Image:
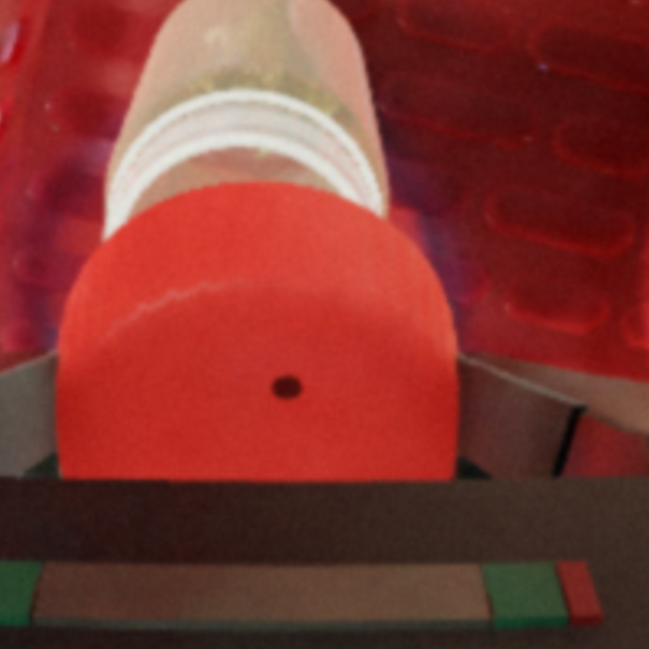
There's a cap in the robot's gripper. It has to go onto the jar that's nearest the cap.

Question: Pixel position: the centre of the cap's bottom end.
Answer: (257, 350)
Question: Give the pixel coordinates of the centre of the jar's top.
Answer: (241, 266)
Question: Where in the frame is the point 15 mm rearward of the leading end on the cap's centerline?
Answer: (256, 437)
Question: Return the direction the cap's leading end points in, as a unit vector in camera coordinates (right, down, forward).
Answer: [0.04, -0.46, 0.89]
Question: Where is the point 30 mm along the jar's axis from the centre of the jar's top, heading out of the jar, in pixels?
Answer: (232, 366)
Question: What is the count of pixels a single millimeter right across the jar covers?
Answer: 8.0
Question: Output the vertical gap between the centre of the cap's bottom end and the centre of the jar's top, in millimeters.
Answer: 27 mm
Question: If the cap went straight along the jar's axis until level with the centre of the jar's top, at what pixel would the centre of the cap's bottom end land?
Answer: (261, 264)
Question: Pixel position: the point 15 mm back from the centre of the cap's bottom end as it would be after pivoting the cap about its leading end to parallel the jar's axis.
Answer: (254, 411)
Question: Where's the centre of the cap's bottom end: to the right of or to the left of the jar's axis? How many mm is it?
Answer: Right, 3 mm
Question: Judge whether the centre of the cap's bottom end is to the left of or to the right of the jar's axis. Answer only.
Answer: Right
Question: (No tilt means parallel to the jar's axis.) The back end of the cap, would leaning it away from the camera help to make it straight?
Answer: No
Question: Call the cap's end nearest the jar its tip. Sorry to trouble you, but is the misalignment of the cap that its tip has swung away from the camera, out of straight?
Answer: No
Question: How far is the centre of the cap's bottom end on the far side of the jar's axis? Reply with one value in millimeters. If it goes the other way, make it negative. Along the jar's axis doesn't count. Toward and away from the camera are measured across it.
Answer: 0
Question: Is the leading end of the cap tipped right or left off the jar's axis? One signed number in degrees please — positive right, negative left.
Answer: -2
